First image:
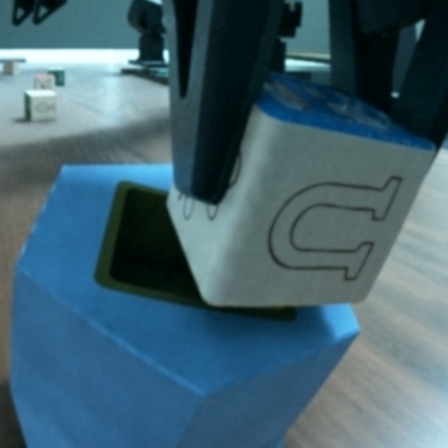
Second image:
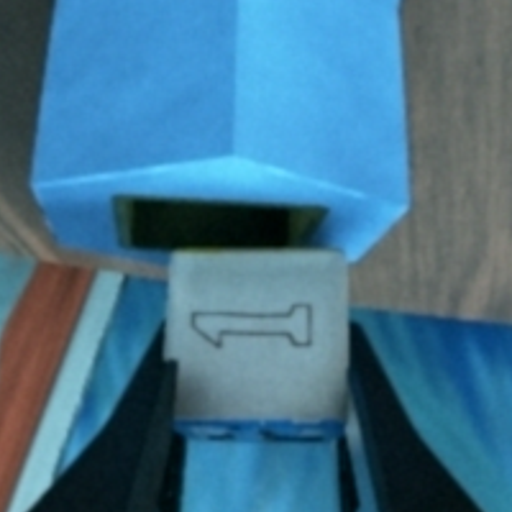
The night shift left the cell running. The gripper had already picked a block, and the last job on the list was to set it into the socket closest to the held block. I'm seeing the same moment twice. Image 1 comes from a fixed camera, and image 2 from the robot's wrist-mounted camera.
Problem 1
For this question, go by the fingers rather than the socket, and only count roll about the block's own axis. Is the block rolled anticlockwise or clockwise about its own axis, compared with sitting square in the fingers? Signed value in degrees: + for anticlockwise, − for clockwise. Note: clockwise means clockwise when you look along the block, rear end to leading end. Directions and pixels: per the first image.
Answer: 5
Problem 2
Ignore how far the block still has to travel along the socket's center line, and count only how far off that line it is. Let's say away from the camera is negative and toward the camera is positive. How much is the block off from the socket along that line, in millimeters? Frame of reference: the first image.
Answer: +3.9 mm
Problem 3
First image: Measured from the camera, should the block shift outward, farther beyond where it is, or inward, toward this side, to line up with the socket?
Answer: Outward
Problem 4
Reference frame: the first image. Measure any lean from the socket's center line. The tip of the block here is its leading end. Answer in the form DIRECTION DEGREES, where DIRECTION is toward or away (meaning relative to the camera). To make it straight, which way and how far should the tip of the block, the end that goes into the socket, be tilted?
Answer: away 4
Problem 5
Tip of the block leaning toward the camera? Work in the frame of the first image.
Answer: Yes
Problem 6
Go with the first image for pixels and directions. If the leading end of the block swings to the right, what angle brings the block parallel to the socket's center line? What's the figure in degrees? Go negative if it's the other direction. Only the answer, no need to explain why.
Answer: -2
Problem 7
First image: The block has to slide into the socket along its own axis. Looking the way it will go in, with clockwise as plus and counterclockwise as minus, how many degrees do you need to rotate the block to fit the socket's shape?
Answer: +12°
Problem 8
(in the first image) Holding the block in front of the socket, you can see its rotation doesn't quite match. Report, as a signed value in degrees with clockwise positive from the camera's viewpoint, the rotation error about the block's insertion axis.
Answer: -12 degrees
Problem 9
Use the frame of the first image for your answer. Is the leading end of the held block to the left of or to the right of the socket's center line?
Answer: right
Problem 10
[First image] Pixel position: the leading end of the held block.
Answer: [260, 254]
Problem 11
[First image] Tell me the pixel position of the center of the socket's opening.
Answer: [197, 244]
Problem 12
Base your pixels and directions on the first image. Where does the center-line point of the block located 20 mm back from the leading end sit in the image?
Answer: [297, 156]
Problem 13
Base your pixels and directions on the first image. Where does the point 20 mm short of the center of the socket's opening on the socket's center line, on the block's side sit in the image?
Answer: [228, 157]
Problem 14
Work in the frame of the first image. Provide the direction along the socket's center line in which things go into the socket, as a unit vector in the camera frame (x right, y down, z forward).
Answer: [-0.30, 0.90, 0.30]
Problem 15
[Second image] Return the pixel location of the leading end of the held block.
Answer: [264, 273]
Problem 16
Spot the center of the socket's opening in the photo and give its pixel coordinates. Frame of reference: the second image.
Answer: [214, 230]
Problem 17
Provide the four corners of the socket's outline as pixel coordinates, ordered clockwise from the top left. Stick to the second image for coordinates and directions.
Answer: [125, 198], [316, 209], [286, 255], [130, 247]
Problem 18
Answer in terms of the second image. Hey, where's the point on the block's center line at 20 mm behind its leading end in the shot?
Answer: [261, 378]
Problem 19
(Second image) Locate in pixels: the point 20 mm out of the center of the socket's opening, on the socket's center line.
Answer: [210, 340]
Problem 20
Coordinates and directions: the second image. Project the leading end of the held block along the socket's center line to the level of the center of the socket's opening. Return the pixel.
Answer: [264, 243]
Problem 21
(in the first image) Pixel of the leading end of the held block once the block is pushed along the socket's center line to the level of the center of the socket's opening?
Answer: [249, 277]
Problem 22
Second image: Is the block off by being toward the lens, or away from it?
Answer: Away from the lens, 8.1 mm.
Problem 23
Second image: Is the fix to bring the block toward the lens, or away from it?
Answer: Toward the lens, 8.1 mm.
